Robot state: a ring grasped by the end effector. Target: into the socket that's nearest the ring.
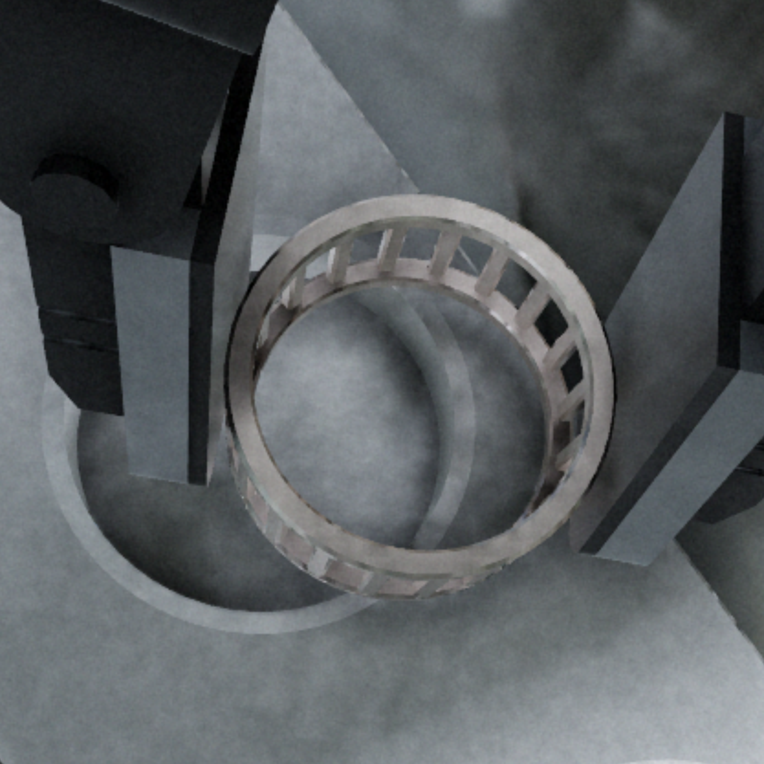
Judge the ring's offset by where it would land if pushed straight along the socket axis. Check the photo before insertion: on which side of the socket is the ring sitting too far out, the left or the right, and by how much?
The right, 13.1 mm

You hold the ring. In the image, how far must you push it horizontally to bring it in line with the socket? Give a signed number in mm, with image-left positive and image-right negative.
+13.1 mm

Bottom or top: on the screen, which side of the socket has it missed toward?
bottom

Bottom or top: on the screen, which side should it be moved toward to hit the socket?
top
